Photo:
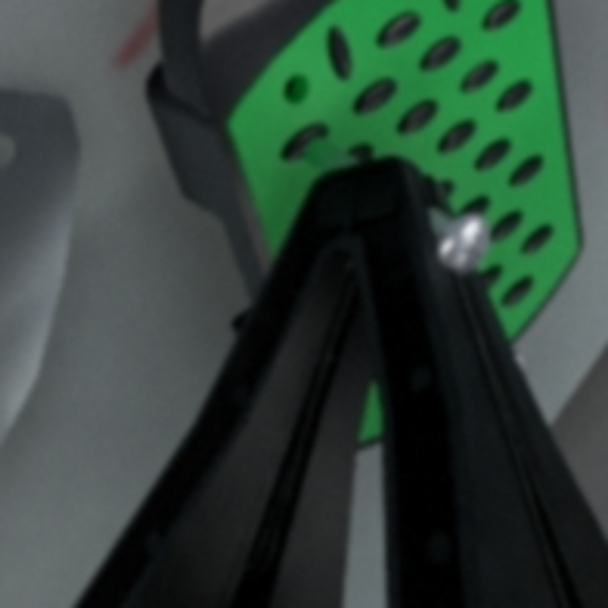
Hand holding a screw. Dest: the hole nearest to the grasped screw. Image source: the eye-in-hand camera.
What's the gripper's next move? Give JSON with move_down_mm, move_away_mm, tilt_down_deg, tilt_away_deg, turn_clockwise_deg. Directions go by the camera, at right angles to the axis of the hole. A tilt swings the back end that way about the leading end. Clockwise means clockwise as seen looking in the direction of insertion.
{"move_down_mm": -6.5, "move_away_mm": -3.7, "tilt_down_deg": -5, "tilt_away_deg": 1, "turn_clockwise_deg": 0}
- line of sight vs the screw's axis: 43 degrees
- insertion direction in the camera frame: [-0.61, -0.29, 0.74]
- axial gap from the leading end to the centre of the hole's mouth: 4.5 mm
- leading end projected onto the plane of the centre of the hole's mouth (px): (296, 141)
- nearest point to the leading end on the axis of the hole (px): (317, 98)
